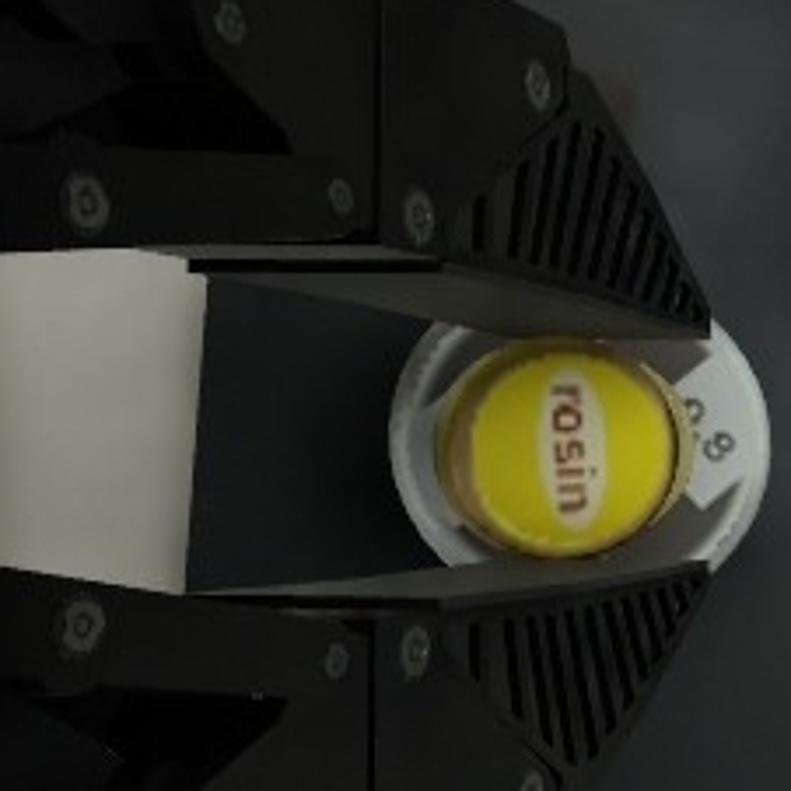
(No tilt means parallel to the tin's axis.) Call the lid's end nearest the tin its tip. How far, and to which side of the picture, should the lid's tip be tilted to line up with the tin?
17° to the right
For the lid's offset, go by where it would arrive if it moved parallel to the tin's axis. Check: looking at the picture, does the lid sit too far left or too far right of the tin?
Too far left
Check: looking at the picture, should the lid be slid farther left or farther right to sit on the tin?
Farther right
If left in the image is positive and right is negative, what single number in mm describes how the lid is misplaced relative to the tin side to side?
+6.2 mm
